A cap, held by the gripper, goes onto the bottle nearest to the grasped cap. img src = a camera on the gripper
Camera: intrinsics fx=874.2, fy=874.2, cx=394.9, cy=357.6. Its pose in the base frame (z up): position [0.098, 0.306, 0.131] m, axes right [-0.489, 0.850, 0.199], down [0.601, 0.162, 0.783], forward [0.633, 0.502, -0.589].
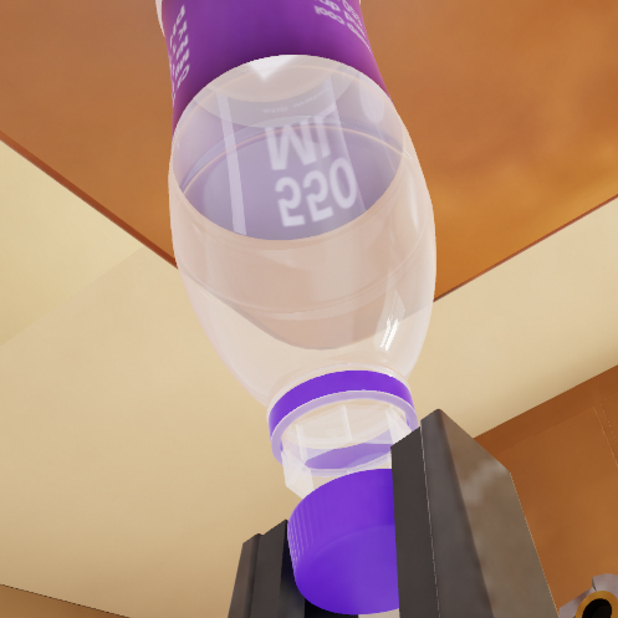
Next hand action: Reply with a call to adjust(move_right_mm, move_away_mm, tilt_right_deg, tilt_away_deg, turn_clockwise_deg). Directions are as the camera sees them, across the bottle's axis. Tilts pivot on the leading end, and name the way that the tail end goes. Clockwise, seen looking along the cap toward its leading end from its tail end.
adjust(-1.5, -0.1, 1, 9, 0)
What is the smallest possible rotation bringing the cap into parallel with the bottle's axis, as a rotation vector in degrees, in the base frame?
[-5, 7, 0]
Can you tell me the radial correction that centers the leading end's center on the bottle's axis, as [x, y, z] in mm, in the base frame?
[0.8, -1.3, 0.0]
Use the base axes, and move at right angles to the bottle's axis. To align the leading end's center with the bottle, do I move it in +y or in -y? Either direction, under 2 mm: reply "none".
none
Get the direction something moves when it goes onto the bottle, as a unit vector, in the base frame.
[0.00, 0.00, -1.00]
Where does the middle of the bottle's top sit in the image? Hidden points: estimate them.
(352, 473)
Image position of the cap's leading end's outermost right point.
(451, 504)
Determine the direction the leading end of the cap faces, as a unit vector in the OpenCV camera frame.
[-0.18, -0.69, 0.70]
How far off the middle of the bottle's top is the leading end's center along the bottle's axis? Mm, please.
11.0 mm
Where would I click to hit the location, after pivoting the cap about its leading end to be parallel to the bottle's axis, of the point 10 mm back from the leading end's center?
(379, 567)
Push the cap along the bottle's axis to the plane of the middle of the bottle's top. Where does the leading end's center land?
(360, 472)
